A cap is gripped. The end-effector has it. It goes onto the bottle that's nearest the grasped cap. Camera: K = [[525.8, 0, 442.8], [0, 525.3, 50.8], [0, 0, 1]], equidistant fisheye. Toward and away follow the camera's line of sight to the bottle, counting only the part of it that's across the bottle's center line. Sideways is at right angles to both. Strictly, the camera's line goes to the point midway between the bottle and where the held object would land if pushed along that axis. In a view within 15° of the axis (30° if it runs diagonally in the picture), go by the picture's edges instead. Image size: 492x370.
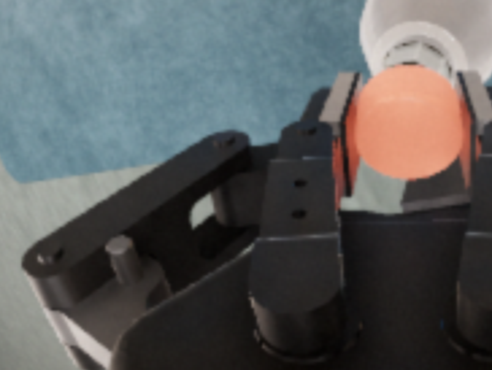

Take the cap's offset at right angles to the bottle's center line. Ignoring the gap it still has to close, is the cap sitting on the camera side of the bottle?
No
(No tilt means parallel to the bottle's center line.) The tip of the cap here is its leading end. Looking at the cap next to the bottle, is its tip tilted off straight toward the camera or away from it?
Its tip is tilted off toward the camera.
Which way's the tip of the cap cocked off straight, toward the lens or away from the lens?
Toward
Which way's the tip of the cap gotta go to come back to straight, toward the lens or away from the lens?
Away
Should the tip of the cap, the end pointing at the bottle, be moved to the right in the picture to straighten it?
Yes
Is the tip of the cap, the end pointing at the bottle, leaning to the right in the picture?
No
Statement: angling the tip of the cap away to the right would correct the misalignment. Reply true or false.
true
